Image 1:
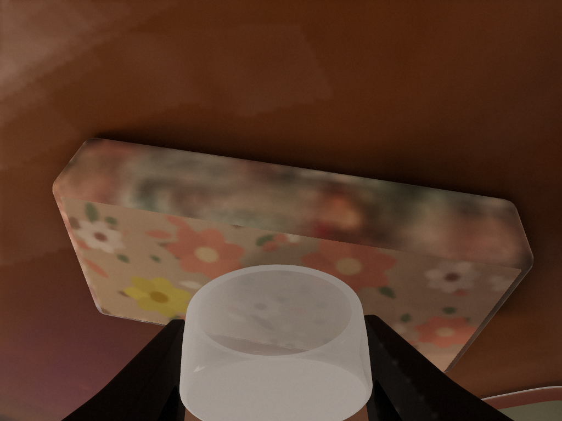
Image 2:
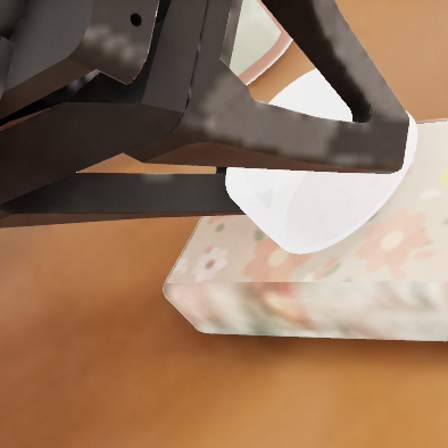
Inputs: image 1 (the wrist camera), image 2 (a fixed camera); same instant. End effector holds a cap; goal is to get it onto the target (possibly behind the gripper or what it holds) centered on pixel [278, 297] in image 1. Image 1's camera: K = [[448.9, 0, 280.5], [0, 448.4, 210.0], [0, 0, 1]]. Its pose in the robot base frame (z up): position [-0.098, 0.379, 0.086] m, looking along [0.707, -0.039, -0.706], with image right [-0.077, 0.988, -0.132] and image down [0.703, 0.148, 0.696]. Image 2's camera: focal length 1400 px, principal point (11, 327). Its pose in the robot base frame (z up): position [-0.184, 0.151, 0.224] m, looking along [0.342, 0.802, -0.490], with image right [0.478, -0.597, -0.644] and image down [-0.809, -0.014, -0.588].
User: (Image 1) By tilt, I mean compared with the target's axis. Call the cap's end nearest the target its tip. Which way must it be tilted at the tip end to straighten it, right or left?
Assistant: right
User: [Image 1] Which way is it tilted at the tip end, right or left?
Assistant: left
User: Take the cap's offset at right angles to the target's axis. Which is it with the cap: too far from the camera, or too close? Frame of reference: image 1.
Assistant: Too far from the camera, 2 mm.
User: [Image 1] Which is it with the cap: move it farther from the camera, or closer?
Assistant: Move it closer to the camera, 2 mm.
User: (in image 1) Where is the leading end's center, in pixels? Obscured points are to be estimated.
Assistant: (274, 318)
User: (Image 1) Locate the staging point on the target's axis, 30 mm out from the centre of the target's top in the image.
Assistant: (259, 418)
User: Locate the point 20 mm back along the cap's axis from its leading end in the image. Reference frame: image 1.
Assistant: (276, 397)
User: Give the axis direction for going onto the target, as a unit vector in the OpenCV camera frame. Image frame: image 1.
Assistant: [0.13, -0.70, 0.71]
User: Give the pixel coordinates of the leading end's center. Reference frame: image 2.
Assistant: (345, 182)
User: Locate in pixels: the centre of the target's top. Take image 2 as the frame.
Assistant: (350, 201)
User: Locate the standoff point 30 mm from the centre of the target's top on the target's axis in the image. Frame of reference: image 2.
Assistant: (283, 121)
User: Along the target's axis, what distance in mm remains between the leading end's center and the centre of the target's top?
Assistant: 5 mm
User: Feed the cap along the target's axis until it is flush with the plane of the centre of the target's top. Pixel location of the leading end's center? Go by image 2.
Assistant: (355, 194)
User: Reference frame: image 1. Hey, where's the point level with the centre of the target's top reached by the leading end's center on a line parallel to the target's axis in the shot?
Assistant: (277, 302)
